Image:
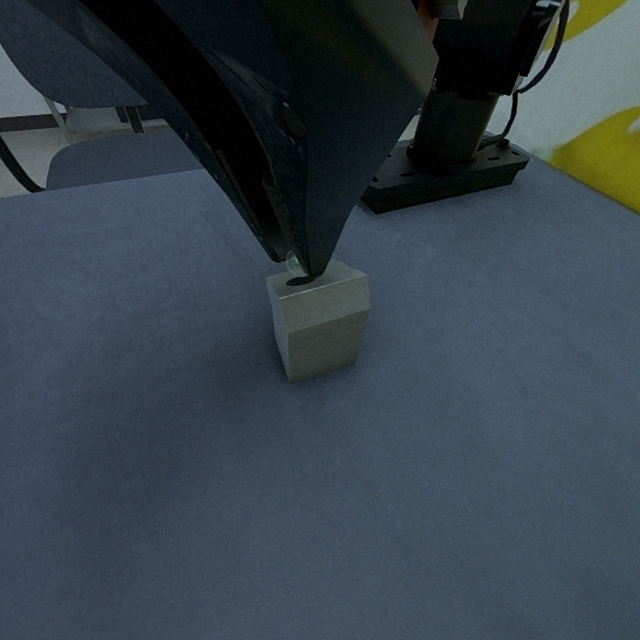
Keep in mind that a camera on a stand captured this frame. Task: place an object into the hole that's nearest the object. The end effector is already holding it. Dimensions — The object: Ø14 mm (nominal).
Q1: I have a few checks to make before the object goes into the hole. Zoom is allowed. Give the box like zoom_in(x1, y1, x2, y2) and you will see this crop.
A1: zoom_in(260, 230, 360, 330)
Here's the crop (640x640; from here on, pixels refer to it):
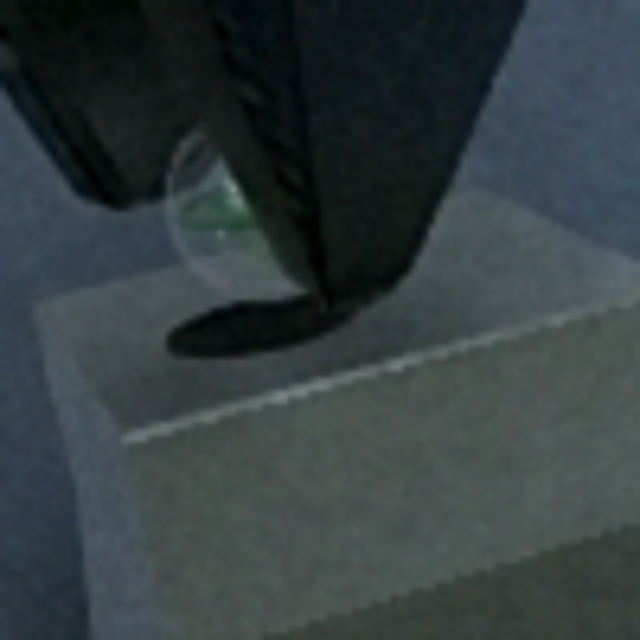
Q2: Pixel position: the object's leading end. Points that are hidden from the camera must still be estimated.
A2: (282, 294)
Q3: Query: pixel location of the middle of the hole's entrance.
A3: (261, 323)
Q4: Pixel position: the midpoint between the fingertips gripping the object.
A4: (197, 257)
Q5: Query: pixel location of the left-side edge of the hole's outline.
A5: (163, 343)
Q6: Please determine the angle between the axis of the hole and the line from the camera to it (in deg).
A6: 73
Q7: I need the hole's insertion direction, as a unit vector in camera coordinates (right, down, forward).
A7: [0.17, 0.89, 0.41]
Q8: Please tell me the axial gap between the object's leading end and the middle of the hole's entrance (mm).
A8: 3
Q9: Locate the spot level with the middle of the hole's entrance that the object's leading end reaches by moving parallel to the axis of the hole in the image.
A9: (289, 328)
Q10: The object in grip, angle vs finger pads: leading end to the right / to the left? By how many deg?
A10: Unclear from this view: probably between 12° left and 40° right. A closer look or another angle would help.
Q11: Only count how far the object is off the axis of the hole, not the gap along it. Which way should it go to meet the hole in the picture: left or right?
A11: Left
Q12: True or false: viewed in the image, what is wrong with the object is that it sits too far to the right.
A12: True
